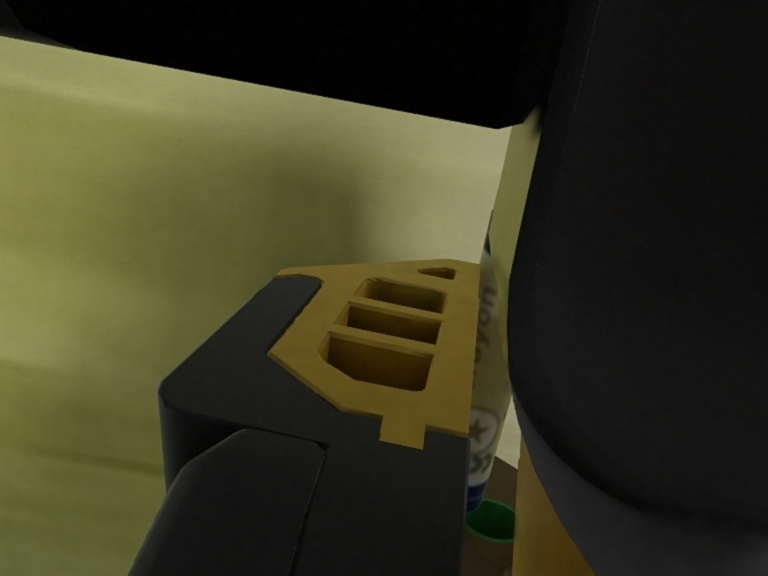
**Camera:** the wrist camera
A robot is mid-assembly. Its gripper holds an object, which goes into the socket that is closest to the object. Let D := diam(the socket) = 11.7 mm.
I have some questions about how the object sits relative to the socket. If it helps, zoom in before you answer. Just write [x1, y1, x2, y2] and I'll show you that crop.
[330, 276, 630, 576]
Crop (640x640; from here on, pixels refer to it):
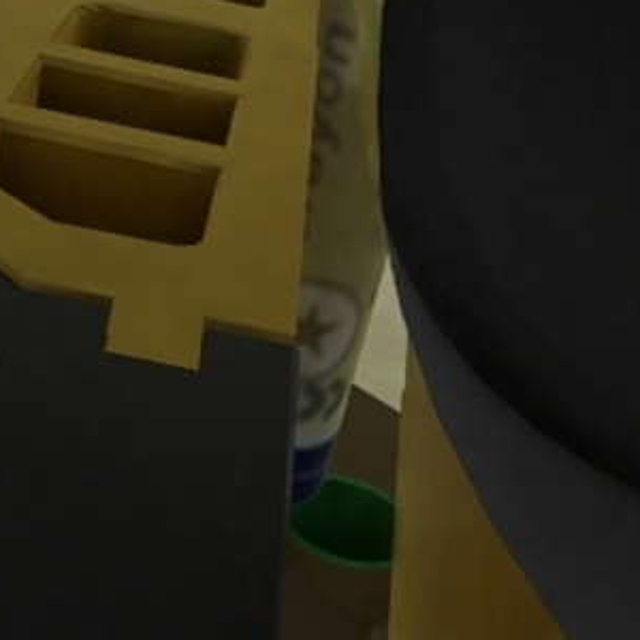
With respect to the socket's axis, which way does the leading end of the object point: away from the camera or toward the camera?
Away
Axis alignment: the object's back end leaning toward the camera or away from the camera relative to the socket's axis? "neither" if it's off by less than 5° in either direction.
Toward
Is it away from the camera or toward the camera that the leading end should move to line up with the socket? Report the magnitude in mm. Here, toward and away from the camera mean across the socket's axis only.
3.5 mm away
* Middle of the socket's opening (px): (345, 519)
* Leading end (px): (262, 475)
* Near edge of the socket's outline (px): (337, 556)
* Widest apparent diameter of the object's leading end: 119 px
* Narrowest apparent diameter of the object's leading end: 77 px
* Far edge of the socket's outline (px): (352, 484)
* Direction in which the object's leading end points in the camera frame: [-0.16, 0.88, 0.44]
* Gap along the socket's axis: 3.9 mm
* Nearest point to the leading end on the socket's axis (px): (355, 481)
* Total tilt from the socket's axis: 8°
